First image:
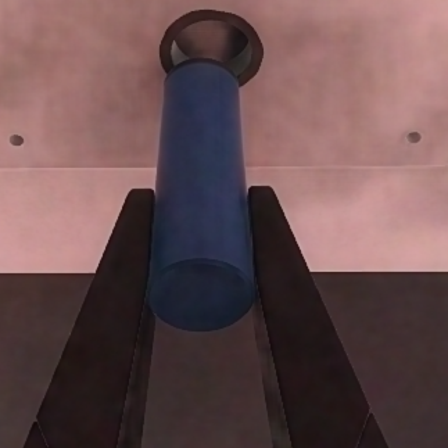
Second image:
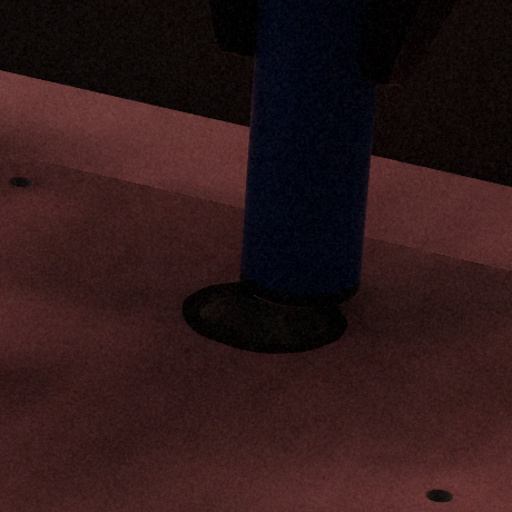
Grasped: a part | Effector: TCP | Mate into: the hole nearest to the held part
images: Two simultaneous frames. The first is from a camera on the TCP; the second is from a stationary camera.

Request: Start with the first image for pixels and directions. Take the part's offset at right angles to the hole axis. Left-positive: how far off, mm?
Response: 2.1 mm
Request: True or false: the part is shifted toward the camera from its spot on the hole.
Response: False
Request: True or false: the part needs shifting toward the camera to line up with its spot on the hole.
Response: True
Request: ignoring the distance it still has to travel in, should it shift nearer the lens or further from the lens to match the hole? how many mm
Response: nearer the lens, 6.8 mm
